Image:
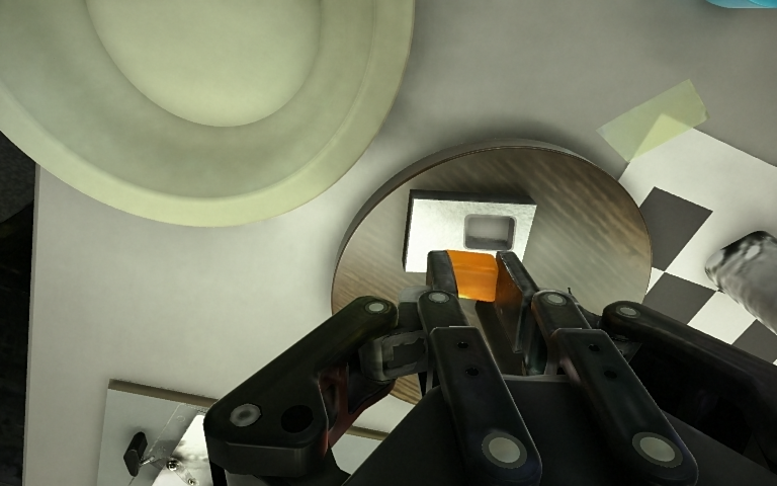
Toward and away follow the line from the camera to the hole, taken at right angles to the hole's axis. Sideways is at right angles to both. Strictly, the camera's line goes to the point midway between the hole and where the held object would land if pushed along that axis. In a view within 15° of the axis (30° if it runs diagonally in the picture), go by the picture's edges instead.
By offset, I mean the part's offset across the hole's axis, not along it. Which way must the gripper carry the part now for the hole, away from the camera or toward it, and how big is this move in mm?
Away from the camera, 8.1 mm.
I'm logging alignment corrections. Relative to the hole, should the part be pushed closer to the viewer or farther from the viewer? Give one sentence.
It should be pushed farther from the viewer.
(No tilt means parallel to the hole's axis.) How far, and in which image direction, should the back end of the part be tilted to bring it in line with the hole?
9° to the right
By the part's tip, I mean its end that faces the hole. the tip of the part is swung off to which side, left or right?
right
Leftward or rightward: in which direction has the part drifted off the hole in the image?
Leftward
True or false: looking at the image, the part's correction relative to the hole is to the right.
True
